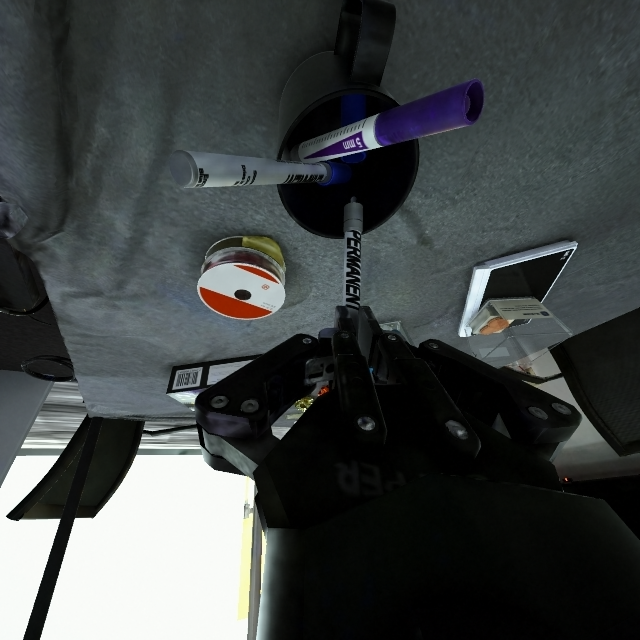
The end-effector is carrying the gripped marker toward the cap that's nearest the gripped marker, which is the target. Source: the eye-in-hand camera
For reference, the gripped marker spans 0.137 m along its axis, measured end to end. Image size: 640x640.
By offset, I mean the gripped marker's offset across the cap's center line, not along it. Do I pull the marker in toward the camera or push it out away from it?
Pull it in toward the camera, 5.1 mm.

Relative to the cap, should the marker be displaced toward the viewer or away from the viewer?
Toward the viewer

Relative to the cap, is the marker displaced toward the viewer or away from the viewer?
Away from the viewer

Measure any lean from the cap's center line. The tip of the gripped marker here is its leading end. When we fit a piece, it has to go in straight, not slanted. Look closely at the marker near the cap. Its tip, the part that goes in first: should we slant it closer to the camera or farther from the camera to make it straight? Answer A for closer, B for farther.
A

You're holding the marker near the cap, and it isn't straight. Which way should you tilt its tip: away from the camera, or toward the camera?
toward
